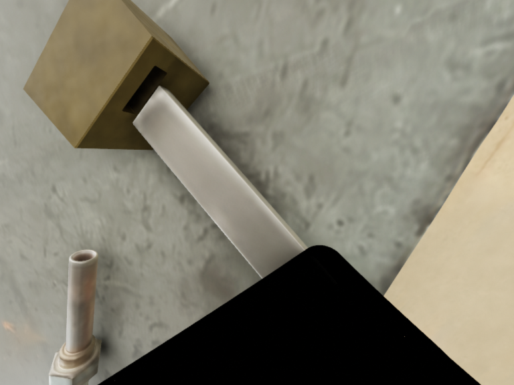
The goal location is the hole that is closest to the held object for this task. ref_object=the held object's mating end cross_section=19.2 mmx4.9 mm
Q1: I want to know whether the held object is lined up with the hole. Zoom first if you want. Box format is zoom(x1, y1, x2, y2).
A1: zoom(50, 30, 310, 290)
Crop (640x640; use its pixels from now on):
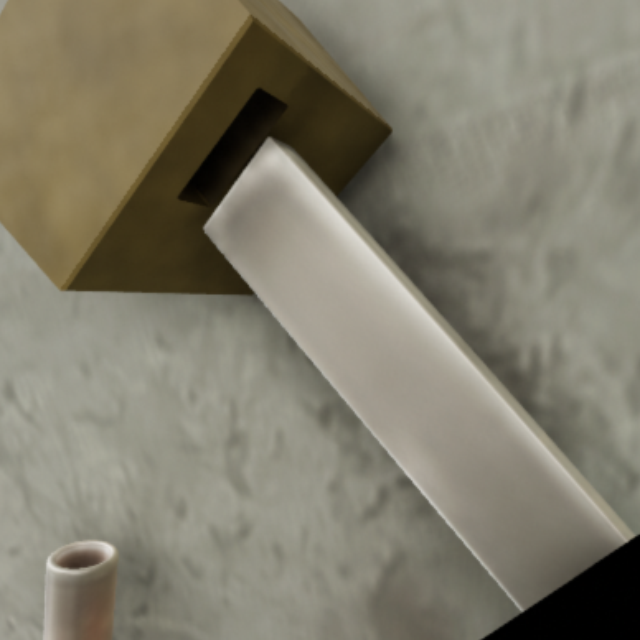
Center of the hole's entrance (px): [232, 152]
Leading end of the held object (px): [244, 186]
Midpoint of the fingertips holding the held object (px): [625, 620]
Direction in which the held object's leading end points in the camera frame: [-0.66, -0.75, 0.05]
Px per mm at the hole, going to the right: 6.8
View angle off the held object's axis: 52.3°
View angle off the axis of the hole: 53.3°
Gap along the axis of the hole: 2.0 mm
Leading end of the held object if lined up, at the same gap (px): [241, 162]
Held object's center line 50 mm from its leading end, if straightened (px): [450, 425]
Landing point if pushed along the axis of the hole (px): [236, 176]

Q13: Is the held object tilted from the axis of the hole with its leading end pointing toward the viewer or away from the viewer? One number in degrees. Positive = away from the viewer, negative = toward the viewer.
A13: 3.8

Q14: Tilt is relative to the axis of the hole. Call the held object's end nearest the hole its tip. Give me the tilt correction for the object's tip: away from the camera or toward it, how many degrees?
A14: Toward the camera, 3.8°

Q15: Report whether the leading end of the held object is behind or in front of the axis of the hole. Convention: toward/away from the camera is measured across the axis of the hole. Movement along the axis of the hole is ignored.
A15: Behind

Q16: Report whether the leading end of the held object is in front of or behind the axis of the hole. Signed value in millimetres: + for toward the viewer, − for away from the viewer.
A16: -4.7
